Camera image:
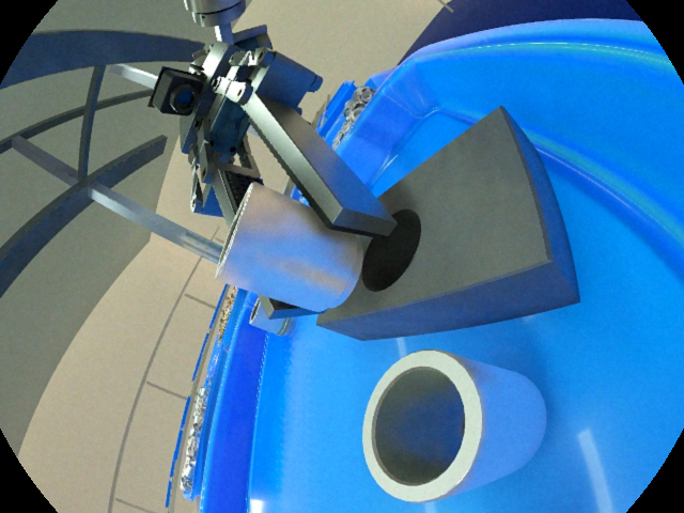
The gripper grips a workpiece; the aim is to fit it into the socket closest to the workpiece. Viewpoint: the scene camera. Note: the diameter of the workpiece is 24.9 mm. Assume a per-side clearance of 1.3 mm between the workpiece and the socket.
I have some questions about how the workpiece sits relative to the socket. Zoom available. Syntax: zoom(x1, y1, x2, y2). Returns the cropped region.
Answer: zoom(190, 90, 520, 420)
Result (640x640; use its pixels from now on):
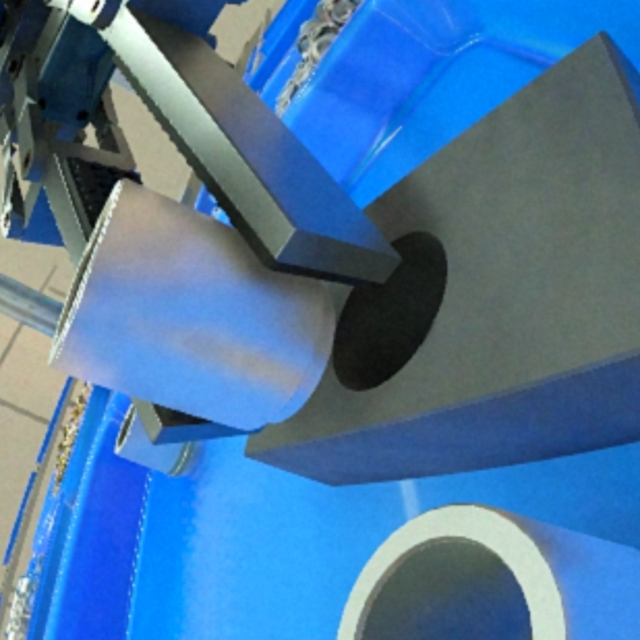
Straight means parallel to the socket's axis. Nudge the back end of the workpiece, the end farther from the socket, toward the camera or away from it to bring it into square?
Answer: Away from it
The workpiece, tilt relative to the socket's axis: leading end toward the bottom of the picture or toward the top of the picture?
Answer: Up
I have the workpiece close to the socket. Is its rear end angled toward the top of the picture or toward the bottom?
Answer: Bottom
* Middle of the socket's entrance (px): (384, 308)
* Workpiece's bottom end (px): (290, 351)
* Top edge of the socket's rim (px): (422, 230)
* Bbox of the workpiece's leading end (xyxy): [252, 282, 336, 423]
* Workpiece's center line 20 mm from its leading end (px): (161, 302)
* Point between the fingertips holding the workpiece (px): (265, 341)
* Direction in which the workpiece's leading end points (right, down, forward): [0.82, 0.34, 0.46]
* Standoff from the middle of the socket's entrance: 11.7 mm
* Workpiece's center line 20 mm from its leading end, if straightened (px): (163, 291)
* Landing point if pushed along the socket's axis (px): (355, 381)
